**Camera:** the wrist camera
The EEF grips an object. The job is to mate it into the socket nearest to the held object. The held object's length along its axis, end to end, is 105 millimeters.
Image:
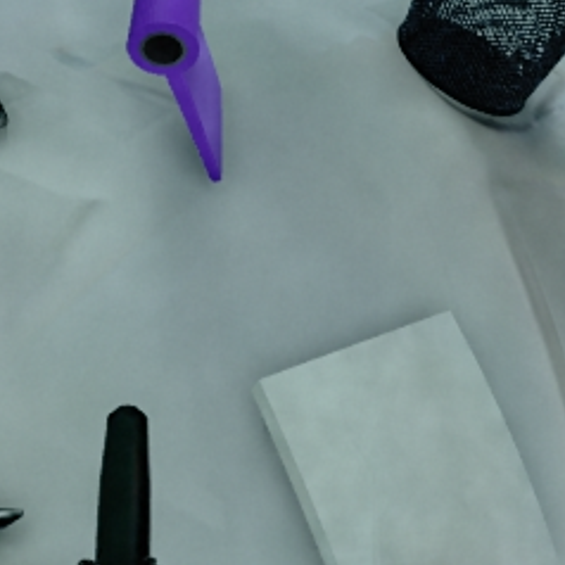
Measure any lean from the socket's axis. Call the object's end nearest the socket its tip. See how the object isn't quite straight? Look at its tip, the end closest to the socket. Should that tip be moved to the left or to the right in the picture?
Right
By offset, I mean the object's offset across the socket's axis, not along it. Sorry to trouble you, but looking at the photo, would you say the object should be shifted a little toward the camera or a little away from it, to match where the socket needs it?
toward
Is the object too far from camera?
Yes
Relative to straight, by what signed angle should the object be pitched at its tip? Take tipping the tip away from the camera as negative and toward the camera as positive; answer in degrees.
+9°
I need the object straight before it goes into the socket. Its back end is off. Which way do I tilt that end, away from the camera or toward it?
Away from the camera.
